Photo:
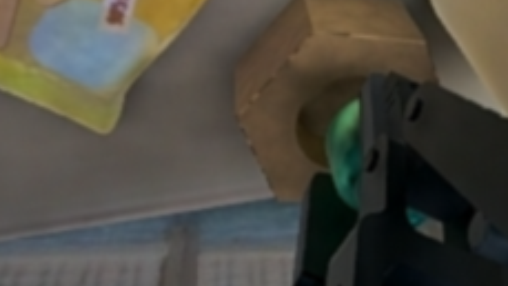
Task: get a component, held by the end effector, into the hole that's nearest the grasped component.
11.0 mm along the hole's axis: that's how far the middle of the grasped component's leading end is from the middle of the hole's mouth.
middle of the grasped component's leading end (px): [375, 134]
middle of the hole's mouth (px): [350, 124]
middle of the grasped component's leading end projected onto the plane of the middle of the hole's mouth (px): [367, 113]
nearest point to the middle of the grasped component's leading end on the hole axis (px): [357, 146]
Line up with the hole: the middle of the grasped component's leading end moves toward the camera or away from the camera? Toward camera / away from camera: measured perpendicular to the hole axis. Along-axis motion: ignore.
away
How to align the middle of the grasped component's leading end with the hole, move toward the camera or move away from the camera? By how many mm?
1.9 mm away
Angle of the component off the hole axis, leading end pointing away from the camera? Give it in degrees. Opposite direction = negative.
-1
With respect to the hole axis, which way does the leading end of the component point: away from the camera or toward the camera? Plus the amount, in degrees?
1° toward
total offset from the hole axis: 6.6 mm
